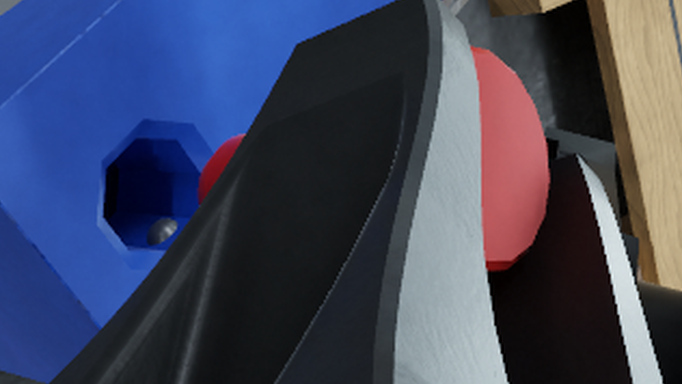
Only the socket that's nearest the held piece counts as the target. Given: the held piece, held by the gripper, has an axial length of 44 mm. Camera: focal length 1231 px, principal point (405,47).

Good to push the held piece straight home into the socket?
Not yet. Swing the held piece's rear end 8° down in the image and 5° toward the camera, pivoting on its leading end. Move the held piece 2.3 mm away from the camera. Then guide it straight in.
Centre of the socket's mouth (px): (163,195)
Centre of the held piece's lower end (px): (230,196)
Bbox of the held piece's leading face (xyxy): [192, 147, 265, 245]
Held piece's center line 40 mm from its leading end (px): (463,159)
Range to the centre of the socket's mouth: 18.9 cm
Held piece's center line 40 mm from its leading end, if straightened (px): (445,208)
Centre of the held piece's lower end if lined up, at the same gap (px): (243,199)
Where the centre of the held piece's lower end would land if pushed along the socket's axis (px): (150,191)
